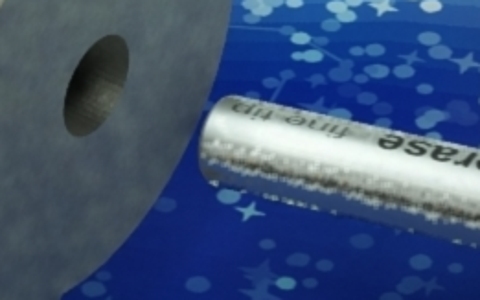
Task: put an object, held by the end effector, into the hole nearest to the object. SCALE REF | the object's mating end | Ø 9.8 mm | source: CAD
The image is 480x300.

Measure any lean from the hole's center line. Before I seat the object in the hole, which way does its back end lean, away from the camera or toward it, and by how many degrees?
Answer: Toward the camera, by 4 degrees.
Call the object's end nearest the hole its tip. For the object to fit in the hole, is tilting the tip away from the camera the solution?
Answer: No
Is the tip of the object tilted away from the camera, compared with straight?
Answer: Yes
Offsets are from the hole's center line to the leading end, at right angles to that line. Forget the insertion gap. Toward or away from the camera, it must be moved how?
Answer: Toward the camera
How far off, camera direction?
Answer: 1 mm too far from the camera.
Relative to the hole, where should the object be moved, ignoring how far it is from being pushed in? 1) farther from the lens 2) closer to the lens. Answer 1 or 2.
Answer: 2
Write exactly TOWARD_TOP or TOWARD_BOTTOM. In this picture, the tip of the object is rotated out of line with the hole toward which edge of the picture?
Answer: TOWARD_BOTTOM
